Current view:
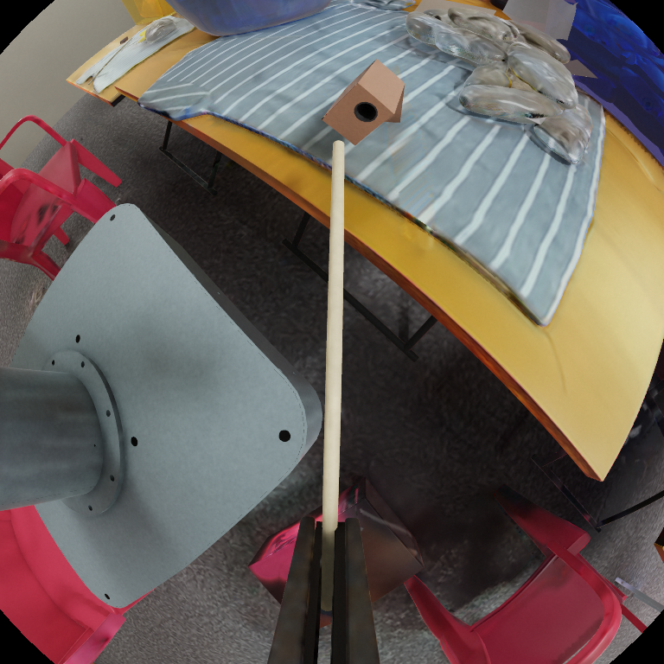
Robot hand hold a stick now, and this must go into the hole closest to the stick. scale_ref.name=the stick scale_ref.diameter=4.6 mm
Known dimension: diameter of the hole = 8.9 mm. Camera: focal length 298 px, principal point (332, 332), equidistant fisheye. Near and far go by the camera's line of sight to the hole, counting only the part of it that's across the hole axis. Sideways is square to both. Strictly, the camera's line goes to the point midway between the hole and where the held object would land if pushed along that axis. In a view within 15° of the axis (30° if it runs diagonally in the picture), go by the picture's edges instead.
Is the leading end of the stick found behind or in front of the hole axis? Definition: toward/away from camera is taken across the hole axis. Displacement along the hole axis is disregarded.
behind
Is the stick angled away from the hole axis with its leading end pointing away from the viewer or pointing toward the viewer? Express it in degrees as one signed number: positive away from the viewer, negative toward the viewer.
-5
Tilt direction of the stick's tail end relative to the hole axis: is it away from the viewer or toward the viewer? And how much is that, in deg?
5° away
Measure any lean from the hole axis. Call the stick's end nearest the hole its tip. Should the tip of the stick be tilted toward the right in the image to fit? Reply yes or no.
yes
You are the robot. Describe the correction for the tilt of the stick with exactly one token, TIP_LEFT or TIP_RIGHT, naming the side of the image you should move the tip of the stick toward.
TIP_RIGHT
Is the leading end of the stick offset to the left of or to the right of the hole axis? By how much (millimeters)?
3.7 mm left
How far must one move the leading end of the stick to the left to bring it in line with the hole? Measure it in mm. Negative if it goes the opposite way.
-3.7
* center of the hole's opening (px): (365, 112)
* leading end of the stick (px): (338, 142)
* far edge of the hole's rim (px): (361, 119)
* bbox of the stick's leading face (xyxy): [333, 138, 344, 146]
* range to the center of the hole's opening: 13.9 cm
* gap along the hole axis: 18.8 mm
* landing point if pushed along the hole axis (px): (349, 123)
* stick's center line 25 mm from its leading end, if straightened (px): (319, 177)
